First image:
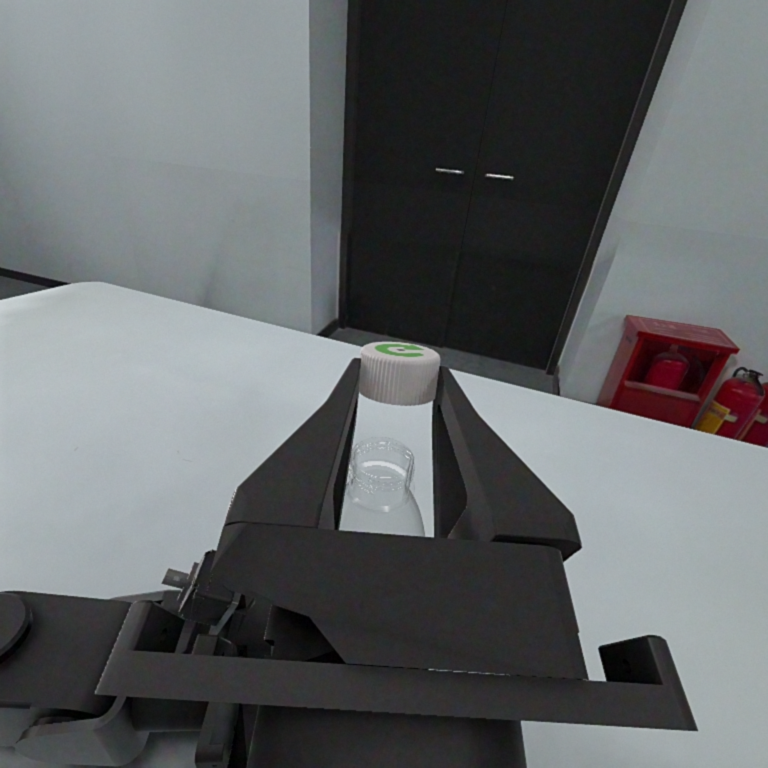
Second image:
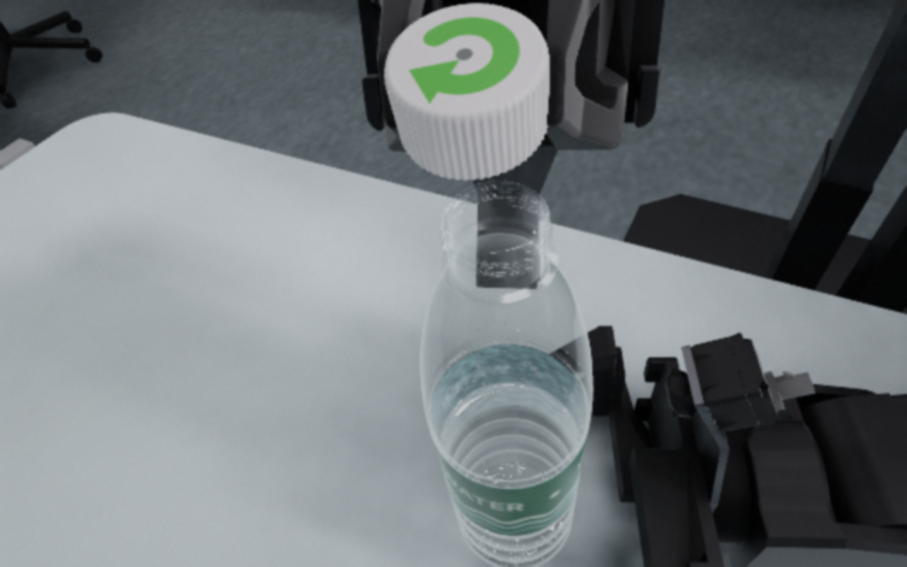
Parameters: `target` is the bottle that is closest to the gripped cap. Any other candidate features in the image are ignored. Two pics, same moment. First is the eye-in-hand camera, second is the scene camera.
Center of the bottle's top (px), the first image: (382, 456)
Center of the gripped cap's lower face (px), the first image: (396, 391)
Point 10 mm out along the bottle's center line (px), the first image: (384, 438)
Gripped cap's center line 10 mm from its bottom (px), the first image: (399, 367)
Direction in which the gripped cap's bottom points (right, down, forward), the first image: [-0.09, 0.95, 0.31]
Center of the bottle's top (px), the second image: (495, 214)
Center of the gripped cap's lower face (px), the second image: (473, 120)
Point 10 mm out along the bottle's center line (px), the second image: (493, 184)
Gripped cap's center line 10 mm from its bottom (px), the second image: (468, 83)
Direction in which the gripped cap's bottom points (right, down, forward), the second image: [0.13, 0.46, 0.88]
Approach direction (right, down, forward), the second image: [0.10, 0.64, 0.76]
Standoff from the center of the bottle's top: 31 mm
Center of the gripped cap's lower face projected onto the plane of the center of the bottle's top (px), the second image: (482, 226)
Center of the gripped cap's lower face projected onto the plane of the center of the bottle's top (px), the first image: (389, 450)
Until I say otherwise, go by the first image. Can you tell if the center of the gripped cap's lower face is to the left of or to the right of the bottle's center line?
Right
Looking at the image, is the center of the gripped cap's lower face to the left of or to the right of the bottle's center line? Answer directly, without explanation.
Right
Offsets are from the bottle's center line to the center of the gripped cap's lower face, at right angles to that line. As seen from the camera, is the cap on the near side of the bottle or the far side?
far
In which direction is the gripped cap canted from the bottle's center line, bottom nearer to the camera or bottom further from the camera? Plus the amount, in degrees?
12° nearer
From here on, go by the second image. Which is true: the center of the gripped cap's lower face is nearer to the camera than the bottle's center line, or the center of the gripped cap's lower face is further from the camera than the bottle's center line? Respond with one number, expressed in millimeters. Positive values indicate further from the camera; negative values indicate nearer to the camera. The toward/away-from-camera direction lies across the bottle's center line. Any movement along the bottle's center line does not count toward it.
-4
